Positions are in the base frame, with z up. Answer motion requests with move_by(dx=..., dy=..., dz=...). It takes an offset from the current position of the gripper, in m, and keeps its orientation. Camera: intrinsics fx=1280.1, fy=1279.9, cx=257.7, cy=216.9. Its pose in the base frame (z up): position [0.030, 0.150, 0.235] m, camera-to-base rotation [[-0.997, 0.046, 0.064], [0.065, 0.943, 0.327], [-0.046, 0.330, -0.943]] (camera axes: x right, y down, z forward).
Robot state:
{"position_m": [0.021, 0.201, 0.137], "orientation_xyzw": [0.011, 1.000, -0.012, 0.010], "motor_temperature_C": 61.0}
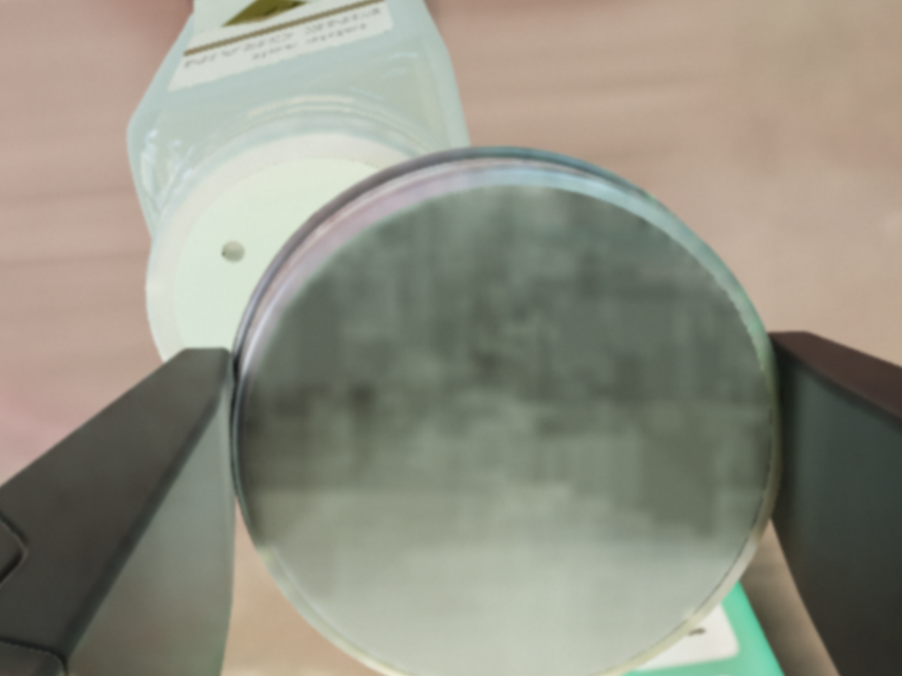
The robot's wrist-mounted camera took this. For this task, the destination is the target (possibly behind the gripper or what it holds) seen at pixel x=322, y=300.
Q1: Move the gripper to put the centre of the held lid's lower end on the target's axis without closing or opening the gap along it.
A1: move_by(dx=0.014, dy=0.003, dz=0.000)
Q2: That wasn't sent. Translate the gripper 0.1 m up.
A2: move_by(dx=0.000, dy=0.000, dz=0.100)
